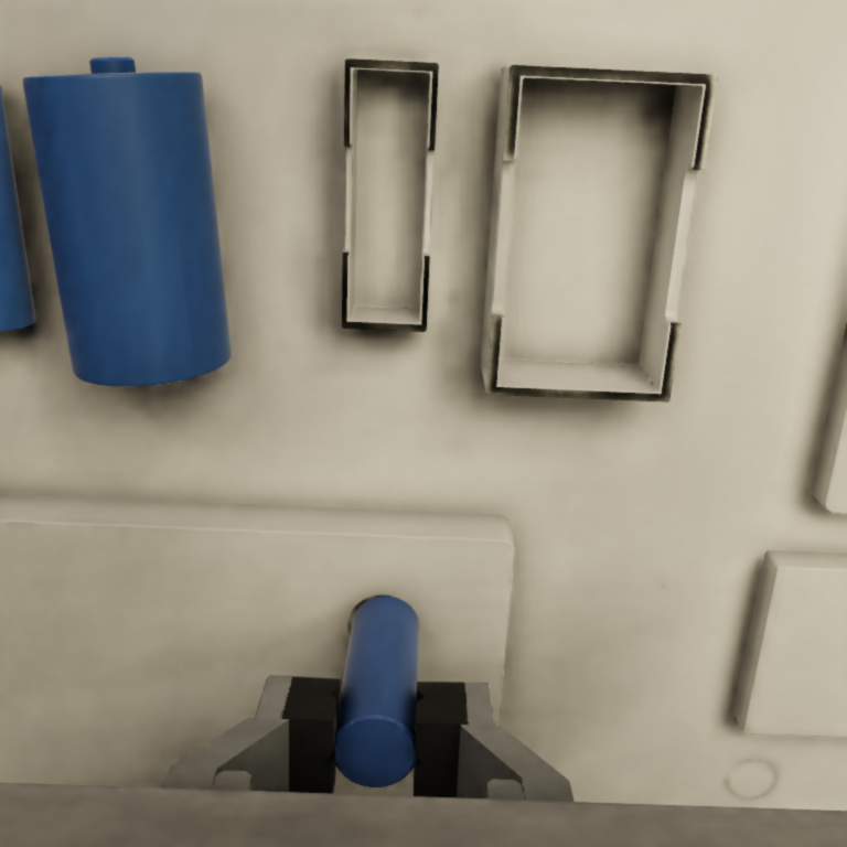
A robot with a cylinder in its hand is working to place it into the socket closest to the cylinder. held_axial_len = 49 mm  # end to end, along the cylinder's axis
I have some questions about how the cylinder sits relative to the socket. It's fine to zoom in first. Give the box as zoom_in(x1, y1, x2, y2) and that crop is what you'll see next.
zoom_in(220, 537, 530, 847)
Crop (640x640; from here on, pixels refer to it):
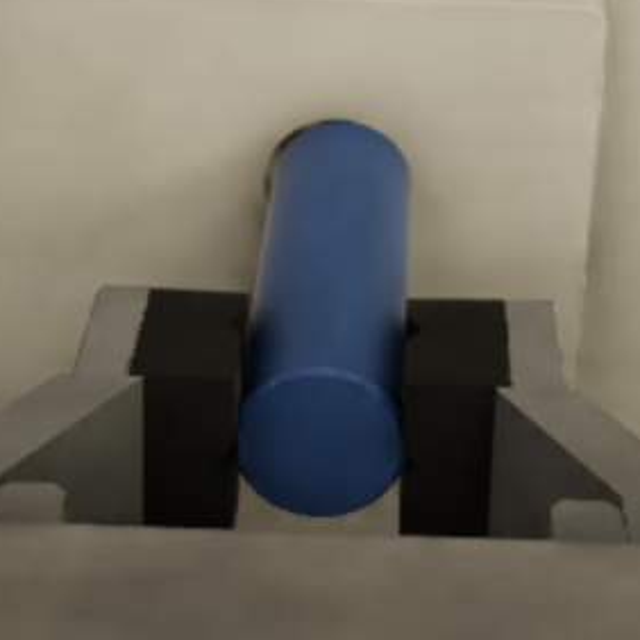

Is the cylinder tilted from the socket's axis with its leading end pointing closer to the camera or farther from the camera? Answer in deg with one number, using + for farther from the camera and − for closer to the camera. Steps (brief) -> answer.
If it were straight, the cylinder would be seen about 34° from end-on
It's seen about 29° from end-on
Its tail end leans 34 - 29 = 5° closer to the camera, so its leading end points farther from the camera
Answer: +5

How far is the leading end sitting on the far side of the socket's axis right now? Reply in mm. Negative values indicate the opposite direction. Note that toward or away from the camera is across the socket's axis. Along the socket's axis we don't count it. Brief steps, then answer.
Leading end at (342, 182), socket at (336, 184)
Gap along the axis ≈ 3.6 mm
Pushed straight in, it lands at (343, 165)
Its miss has a component of 19.8 px closer to the camera
Scale that way ≈ 7.25 px/mm
Offset = 19.8 / 7.25 = 2.7 mm
Answer: -2.7

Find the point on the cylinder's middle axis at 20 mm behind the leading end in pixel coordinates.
(334, 275)

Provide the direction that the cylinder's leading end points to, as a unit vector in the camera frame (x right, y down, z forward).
[0.00, -0.28, 0.96]
